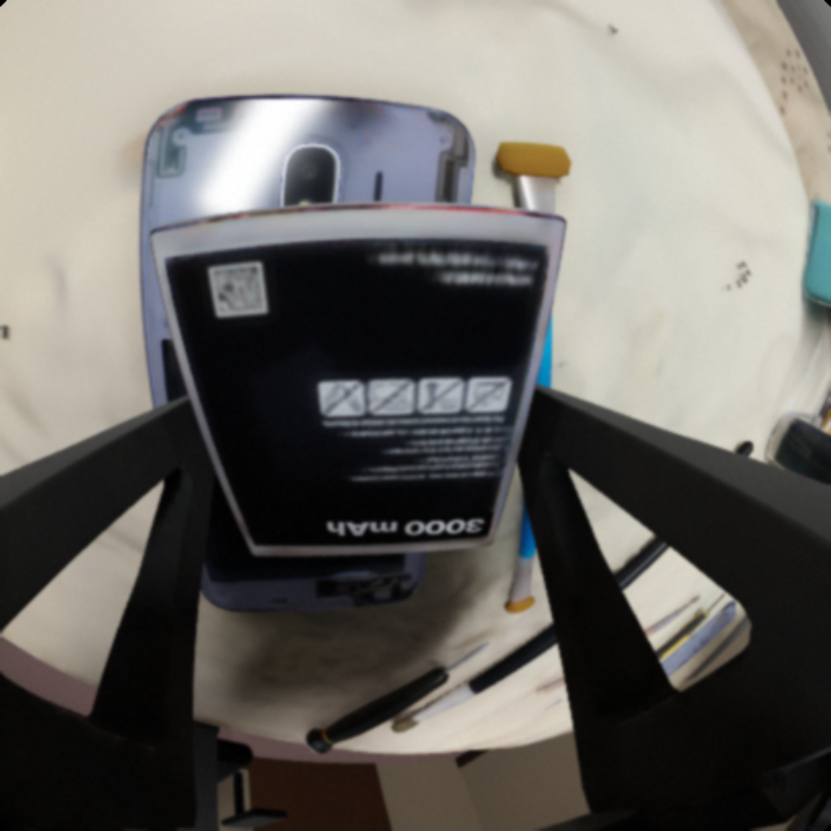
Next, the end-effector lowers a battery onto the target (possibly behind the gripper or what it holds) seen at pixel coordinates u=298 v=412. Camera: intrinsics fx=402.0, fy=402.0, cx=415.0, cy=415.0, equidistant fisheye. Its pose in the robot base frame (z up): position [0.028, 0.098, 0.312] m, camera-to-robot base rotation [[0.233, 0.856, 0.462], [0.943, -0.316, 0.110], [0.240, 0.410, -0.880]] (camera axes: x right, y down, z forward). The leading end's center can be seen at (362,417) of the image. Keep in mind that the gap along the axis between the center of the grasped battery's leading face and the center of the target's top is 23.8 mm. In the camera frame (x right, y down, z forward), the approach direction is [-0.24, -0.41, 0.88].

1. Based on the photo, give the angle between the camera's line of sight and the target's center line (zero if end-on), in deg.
24 degrees
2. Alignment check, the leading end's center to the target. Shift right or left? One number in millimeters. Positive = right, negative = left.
-14
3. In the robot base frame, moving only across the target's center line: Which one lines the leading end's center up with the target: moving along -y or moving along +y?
-y
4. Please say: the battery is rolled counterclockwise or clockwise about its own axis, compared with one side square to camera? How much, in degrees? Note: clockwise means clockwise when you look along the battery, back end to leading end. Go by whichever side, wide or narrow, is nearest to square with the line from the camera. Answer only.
Counterclockwise, 3 degrees
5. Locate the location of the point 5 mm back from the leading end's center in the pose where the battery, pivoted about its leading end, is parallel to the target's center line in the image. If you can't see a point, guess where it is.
(366,429)
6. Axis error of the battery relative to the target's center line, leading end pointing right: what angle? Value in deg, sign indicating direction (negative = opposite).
+8
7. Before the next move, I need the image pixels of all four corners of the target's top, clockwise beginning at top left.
(147,103), (481,115), (420,600), (207,611)
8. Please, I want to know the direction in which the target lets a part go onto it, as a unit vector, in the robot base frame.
[0.00, 0.00, -1.00]
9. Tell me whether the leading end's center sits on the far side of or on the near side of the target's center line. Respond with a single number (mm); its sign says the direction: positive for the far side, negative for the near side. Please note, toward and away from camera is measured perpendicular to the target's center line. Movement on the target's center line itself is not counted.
-8
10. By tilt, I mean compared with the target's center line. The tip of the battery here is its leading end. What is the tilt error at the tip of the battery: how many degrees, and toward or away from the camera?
12° toward the camera
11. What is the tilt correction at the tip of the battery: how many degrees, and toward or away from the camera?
12° away from the camera
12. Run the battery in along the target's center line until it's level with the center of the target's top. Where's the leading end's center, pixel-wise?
(350,377)
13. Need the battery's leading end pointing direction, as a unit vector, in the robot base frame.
[-0.17, 0.18, -0.97]
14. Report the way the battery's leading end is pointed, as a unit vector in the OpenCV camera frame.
[-0.10, -0.60, 0.79]
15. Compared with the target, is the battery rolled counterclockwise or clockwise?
Counterclockwise
